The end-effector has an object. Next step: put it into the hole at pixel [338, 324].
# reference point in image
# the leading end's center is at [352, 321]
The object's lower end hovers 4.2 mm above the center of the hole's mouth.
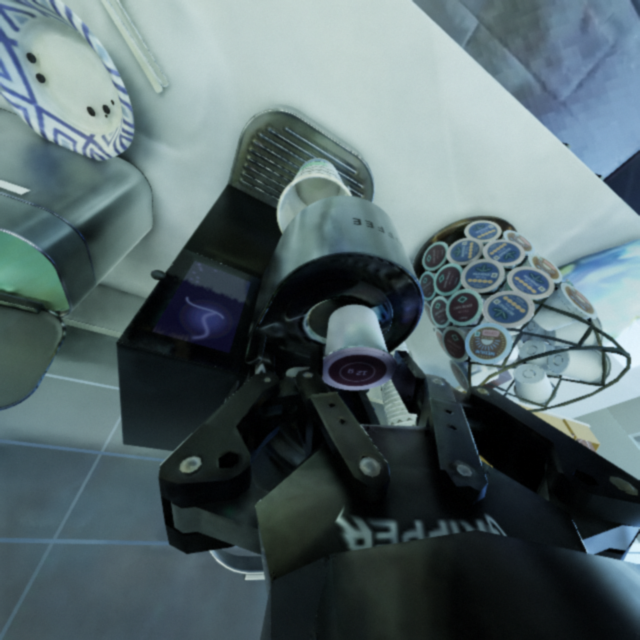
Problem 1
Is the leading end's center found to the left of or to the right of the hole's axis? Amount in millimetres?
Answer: 11 mm right
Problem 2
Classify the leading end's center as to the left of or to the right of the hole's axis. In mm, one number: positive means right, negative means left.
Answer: +11
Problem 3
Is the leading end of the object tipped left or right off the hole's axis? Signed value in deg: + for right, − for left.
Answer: +1
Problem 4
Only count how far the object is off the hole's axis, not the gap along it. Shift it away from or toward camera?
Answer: Away
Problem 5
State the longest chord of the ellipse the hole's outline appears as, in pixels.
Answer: 69
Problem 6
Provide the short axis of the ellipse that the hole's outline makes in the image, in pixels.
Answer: 46
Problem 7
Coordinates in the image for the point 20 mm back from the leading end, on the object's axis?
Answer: [354, 342]
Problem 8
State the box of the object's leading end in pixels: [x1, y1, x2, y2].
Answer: [328, 304, 377, 337]
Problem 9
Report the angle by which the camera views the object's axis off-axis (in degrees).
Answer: 47
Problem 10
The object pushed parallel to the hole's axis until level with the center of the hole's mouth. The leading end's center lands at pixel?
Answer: [352, 317]
